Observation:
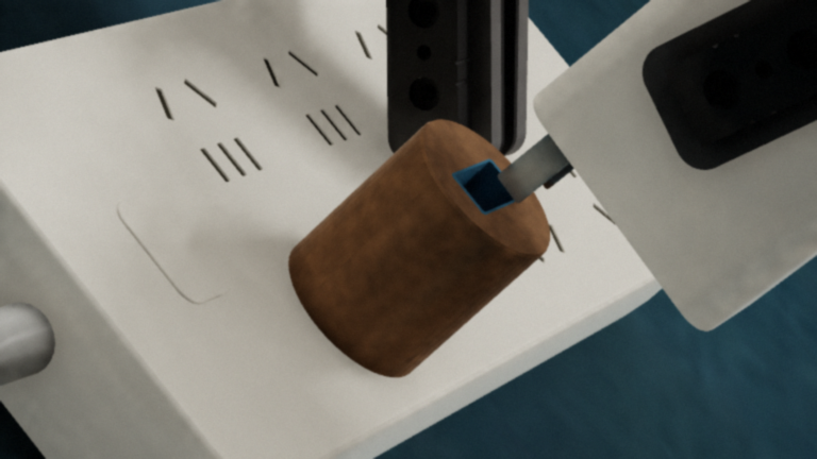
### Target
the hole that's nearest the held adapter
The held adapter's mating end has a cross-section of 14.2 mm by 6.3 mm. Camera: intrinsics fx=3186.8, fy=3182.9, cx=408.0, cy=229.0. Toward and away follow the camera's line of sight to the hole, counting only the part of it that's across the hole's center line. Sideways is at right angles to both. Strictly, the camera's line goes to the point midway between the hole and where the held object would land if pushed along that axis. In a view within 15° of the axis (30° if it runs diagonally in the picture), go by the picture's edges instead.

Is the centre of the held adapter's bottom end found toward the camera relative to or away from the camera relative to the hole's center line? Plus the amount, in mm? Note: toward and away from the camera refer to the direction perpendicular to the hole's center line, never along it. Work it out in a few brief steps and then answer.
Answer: Leading end at (522, 182), hole at (487, 186)
Gap along the axis ≈ 4.6 mm
Pushed straight in, it lands at (504, 198)
Its miss has a component of 4.3 px away from the camera
Scale that way ≈ 2.24 px/mm
Offset = 4.3 / 2.24 = 1.9 mm
So: away, 1.9 mm
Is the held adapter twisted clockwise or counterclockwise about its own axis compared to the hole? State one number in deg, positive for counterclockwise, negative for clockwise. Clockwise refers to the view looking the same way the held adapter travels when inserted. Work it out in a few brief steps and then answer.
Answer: Across its leading end, its midline runs from (511, 168) to (532, 197)
Matched to the hole, that would run from (511, 168) to (532, 197)
So it's rolled about 0°
So: 0
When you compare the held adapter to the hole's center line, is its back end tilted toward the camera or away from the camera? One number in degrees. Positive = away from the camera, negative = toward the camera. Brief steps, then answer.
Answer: Leading end at (522, 182)
20 mm back along its center line: (603, 117)
If it were straight, that would be at (601, 111)
The difference has a component of 2.4 px toward the camera
At about 2.07 px/mm, that's 2.4 / 2.07 = 1.2 mm
Its back end leans asin(1.2 / 20) = 3° that way, so its leading end points away from the camera
So: -3
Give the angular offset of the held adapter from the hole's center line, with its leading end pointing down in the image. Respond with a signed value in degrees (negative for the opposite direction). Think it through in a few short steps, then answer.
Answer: Leading end at (522, 182)
20 mm back along its center line: (603, 117)
If it were straight, that would be at (601, 111)
The difference has a component of 6.1 px down in the image
At about 5.77 px/mm, that's 6.1 / 5.77 = 1.1 mm
Its back end leans asin(1.1 / 20) = 3° that way, so its leading end points up in the image
So: -3
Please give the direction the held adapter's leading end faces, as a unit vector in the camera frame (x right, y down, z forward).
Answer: [-0.68, 0.56, 0.47]
